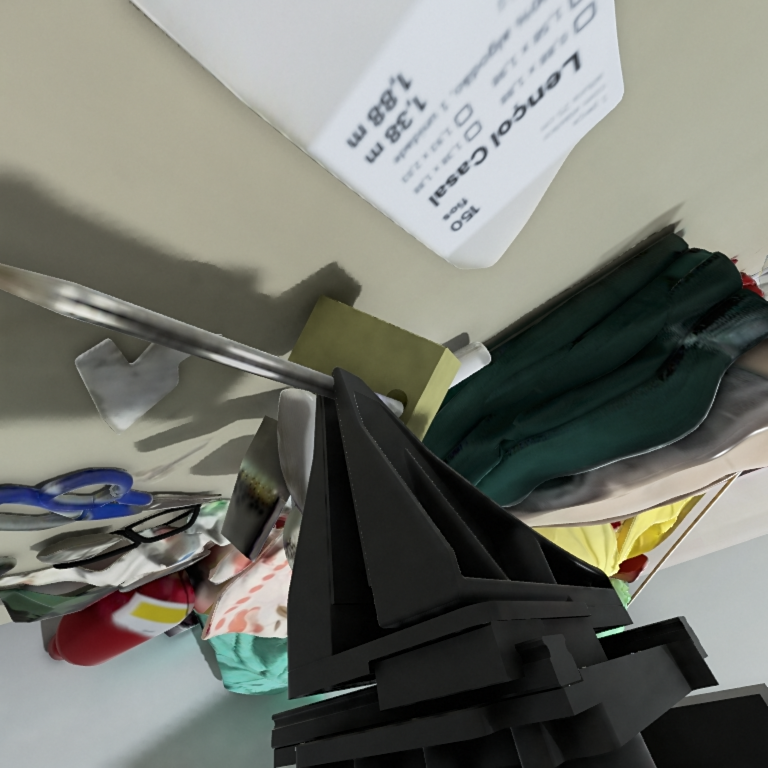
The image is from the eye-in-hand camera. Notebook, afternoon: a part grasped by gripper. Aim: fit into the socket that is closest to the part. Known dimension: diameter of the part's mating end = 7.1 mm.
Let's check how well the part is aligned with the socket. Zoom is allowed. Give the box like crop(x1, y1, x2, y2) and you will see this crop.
crop(350, 360, 450, 460)
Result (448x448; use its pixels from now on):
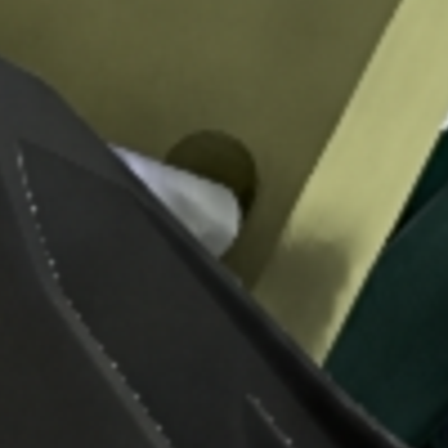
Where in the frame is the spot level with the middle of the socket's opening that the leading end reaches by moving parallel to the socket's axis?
(220, 226)
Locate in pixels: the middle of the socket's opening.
(206, 184)
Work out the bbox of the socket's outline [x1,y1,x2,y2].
[155, 130, 258, 239]
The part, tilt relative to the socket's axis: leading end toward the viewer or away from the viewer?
Toward
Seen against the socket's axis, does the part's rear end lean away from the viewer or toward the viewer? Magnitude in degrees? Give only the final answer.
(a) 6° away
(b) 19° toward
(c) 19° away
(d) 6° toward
c
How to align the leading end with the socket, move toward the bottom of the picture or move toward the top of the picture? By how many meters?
0.0032 m up
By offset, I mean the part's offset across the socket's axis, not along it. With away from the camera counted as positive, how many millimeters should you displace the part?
2.8 mm
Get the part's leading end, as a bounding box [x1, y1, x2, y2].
[180, 184, 239, 260]
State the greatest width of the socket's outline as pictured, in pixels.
110
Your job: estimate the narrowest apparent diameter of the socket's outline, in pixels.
99
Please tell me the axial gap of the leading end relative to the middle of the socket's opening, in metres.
0.0027
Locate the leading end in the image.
(209, 222)
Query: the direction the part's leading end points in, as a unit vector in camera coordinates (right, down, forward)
[0.67, 0.26, 0.70]
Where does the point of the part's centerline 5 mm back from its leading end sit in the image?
(173, 210)
